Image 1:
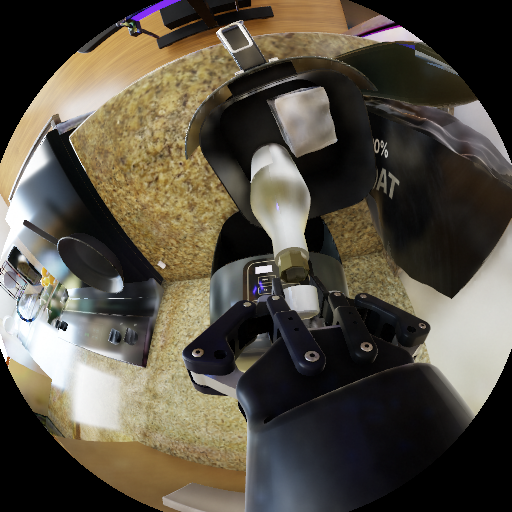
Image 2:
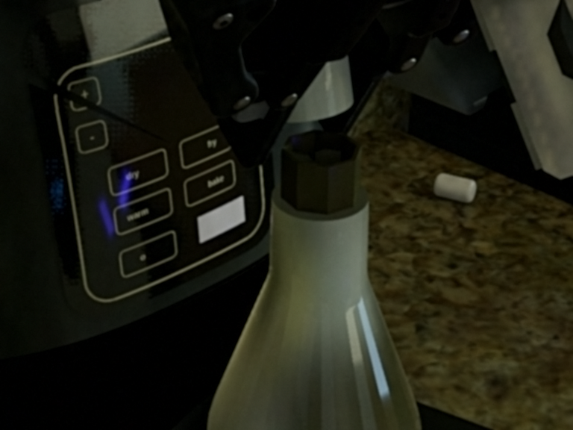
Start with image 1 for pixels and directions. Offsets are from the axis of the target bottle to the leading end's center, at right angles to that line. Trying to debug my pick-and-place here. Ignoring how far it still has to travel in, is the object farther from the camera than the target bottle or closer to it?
Farther
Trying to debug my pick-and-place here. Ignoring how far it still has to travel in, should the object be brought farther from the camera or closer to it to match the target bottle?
Closer
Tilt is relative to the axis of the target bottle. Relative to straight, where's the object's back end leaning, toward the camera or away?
It's leaning away from the camera.
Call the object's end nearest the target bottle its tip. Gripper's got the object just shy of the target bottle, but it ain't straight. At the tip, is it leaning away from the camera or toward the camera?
Toward
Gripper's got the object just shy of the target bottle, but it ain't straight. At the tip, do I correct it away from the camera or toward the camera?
Away
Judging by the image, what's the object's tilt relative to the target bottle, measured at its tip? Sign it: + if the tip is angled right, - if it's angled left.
2°
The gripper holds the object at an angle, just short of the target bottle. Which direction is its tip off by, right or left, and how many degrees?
Right, 2 degrees
